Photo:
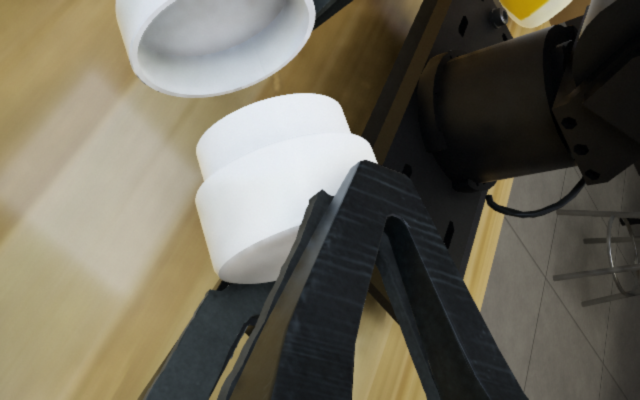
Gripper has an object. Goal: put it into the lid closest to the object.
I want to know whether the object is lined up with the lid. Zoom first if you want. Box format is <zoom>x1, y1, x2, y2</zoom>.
<zoom>80, 0, 430, 350</zoom>
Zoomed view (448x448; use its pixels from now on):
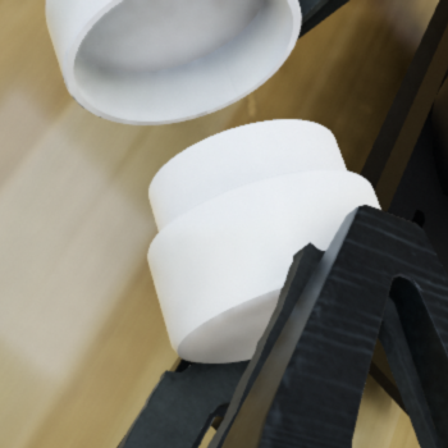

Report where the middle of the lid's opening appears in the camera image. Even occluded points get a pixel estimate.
(187, 54)

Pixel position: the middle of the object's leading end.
(244, 173)

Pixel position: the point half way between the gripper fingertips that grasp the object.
(297, 292)

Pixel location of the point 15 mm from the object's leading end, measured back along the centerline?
(274, 264)

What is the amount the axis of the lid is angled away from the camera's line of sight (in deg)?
55.0°

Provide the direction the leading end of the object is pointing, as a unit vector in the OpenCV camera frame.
[-0.31, -0.90, 0.31]

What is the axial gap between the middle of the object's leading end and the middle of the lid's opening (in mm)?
12.7 mm

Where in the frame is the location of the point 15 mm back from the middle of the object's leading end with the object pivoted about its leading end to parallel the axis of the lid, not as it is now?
(277, 261)

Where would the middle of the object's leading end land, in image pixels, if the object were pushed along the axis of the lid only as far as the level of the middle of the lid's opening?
(217, 103)

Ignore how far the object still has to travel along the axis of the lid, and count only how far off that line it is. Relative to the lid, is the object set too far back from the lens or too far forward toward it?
Too far back from the lens, 14.5 mm.

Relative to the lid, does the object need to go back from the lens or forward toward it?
Forward toward the lens, 14.5 mm.

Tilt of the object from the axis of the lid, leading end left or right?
right

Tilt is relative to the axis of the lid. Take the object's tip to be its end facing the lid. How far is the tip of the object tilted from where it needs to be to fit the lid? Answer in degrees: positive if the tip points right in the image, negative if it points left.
+2.3°

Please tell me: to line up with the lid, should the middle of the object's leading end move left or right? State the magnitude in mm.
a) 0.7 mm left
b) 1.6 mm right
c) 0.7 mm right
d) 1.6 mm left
d

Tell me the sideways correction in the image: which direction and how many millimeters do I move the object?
Left, 1.6 mm

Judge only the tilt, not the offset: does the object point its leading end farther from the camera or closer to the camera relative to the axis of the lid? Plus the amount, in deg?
closer, 1.5°
